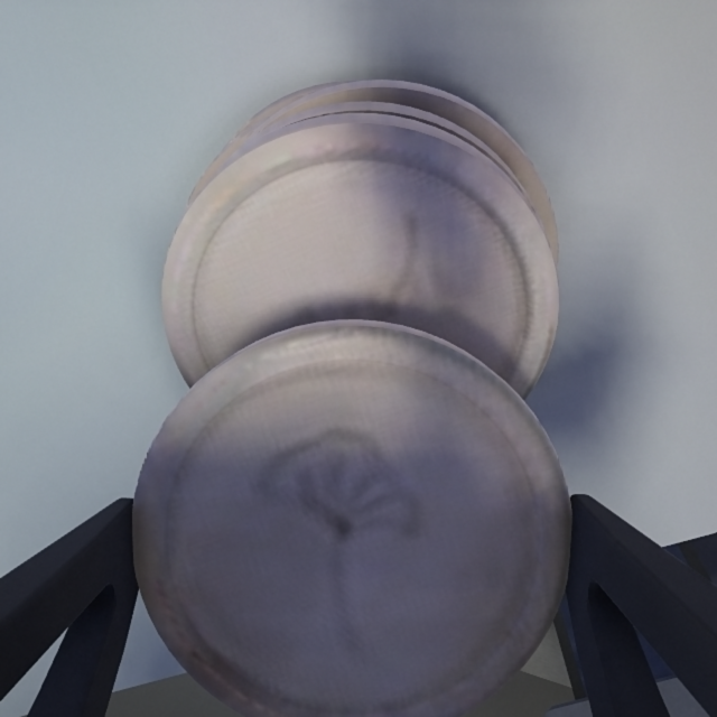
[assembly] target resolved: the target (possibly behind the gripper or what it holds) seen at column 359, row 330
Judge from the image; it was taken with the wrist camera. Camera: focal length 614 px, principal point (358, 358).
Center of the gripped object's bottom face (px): (352, 525)
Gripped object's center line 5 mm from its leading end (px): (351, 536)
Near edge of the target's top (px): (367, 119)
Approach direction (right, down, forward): [0.02, -0.52, 0.85]
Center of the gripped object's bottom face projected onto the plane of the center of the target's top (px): (355, 445)

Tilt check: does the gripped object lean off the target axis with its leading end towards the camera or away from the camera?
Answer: Away

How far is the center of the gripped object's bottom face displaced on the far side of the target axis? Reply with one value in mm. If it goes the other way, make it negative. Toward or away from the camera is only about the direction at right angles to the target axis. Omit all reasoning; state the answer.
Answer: 29.4
